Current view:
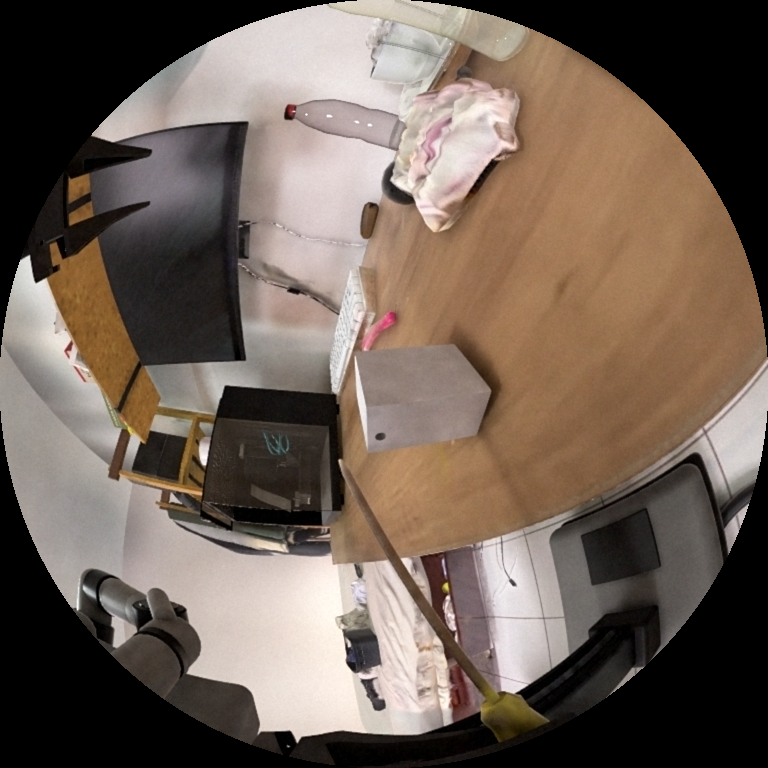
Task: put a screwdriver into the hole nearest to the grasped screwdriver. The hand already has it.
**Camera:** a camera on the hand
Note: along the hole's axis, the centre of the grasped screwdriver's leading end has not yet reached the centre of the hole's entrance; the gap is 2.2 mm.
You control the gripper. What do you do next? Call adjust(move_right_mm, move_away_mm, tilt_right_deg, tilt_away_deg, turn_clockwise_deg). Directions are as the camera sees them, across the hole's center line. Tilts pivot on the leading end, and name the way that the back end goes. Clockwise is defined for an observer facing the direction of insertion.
adjust(20.7, -9.9, -17, -2, 0)

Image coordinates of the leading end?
[340, 460]

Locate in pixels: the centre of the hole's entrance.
[380, 436]

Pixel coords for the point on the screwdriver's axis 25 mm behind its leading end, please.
[362, 502]

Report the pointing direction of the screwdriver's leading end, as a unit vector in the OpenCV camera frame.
[-0.47, -0.55, 0.69]

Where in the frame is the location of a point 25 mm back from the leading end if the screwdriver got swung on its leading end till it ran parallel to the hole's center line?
[345, 505]

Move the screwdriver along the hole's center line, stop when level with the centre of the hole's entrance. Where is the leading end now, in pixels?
[339, 456]

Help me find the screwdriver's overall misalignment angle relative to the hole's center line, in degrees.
17
